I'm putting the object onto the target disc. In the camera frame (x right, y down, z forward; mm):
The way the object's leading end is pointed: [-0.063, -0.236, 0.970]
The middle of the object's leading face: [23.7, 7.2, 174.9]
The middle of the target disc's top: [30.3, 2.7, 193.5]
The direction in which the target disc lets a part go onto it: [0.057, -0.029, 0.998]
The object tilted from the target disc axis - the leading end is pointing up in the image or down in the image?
up
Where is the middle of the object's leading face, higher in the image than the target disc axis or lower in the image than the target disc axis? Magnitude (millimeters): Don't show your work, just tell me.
4 mm lower
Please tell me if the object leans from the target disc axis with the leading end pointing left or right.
left
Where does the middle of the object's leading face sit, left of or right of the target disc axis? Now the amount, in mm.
6 mm left
